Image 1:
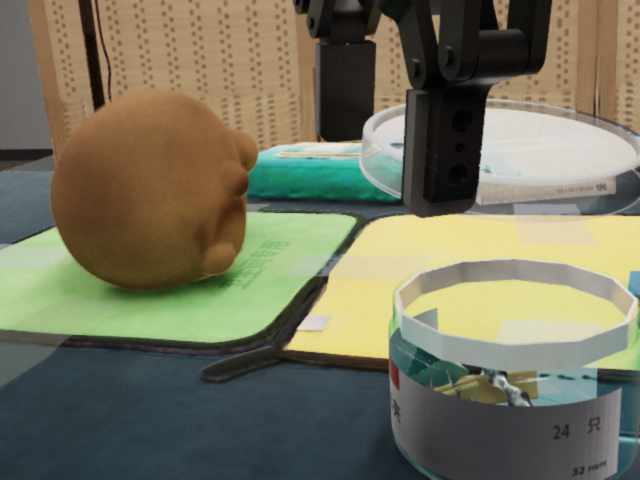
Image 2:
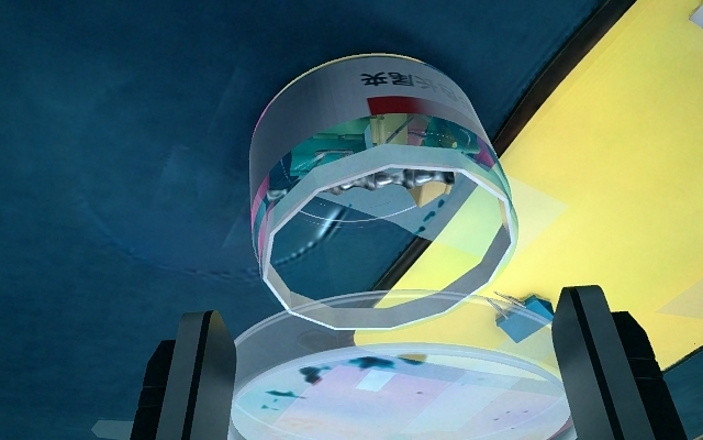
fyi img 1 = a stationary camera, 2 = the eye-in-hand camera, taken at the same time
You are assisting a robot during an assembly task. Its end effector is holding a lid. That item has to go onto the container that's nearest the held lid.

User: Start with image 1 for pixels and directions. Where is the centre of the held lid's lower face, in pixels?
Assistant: (497, 168)
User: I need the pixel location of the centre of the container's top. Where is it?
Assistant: (511, 295)
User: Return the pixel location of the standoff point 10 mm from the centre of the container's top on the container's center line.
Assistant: (511, 272)
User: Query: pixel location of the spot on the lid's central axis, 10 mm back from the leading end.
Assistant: (501, 142)
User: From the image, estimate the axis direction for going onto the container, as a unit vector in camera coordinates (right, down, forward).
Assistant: [0.06, 0.95, 0.29]
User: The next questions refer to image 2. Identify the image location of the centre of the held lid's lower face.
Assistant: (397, 386)
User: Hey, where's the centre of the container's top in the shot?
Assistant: (391, 260)
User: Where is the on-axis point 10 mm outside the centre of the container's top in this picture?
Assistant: (396, 281)
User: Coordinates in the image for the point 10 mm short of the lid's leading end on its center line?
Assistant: (398, 420)
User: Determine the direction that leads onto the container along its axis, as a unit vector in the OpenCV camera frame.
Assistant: [-0.14, -0.72, 0.68]
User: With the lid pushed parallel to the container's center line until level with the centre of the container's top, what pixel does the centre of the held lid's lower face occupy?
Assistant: (366, 244)
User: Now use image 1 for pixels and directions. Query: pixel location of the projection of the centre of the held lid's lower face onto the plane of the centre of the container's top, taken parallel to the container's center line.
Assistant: (497, 307)
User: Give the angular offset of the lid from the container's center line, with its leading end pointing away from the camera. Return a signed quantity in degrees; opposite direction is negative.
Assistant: +6
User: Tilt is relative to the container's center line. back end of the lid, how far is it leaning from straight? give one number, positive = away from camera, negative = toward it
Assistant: -6°
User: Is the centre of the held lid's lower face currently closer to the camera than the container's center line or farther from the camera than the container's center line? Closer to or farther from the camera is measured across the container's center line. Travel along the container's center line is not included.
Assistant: Closer
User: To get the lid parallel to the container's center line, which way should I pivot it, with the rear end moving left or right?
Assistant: Left
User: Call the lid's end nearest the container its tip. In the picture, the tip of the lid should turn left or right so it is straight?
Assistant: right
